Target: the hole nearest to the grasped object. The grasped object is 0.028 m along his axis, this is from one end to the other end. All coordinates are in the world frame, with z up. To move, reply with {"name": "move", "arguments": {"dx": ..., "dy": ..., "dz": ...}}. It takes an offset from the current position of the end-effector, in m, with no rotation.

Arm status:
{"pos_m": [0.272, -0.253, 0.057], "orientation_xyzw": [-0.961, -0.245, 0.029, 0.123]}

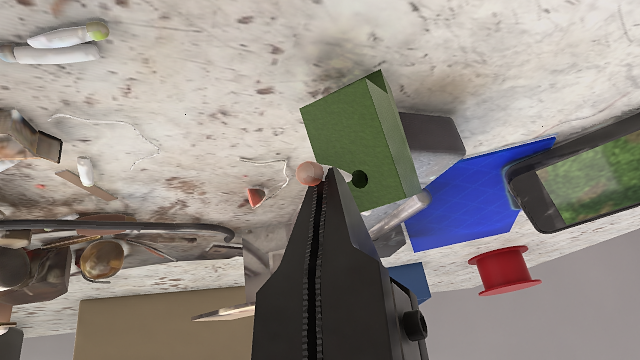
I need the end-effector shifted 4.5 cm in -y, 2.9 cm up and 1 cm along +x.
{"name": "move", "arguments": {"dx": 0.010, "dy": -0.045, "dz": 0.029}}
